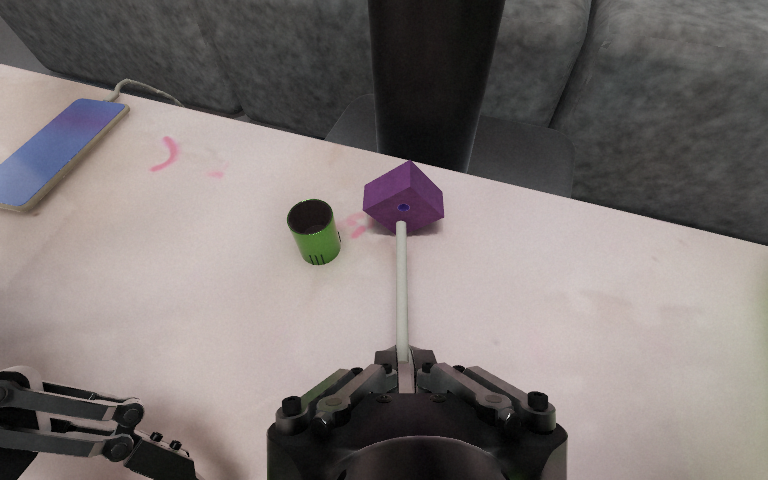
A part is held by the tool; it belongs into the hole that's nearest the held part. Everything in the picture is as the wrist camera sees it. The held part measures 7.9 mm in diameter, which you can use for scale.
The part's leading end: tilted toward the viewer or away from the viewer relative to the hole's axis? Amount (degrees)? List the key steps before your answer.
Leading end at (401, 223)
50 mm back along its center line: (401, 282)
If it were straight, that would be at (400, 281)
The difference has a component of 0.8 px away from the viewer
At about 0.66 px/mm, that's 0.8 / 0.66 = 1.2 mm
Its back end leans asin(1.2 / 50) = 1° that way, so its leading end points toward the viewer
Final answer: 1° toward
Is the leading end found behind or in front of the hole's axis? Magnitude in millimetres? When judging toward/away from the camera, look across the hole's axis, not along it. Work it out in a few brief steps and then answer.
Leading end at (401, 223), hole at (403, 207)
Gap along the axis ≈ 12.9 mm
Pushed straight in, it lands at (401, 210)
Its miss has a component of 2.6 px away from the viewer
Scale that way ≈ 0.8 px/mm
Offset = 2.6 / 0.8 = 3.2 mm
Final answer: 3.2 mm behind
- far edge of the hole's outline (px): (403, 211)
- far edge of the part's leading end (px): (401, 226)
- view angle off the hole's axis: 51°
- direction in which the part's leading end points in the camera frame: [0.02, -0.84, 0.54]
